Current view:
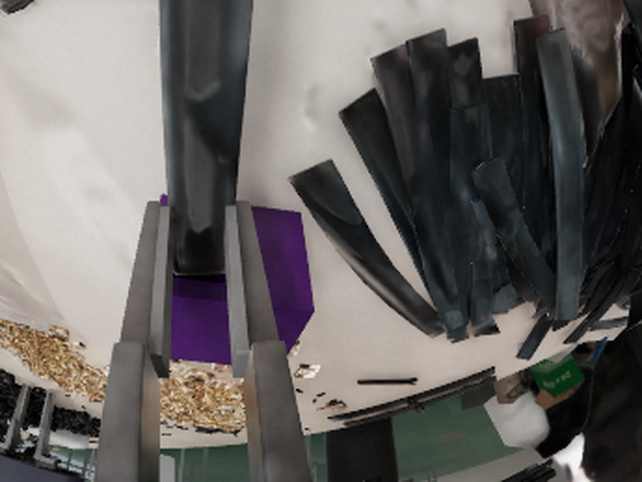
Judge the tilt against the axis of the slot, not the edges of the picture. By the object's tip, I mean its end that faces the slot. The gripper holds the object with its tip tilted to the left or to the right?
The tip is tilted to the right.
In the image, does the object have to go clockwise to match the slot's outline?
Yes.
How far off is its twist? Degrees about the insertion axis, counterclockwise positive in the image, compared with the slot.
+7
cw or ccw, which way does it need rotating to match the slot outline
cw
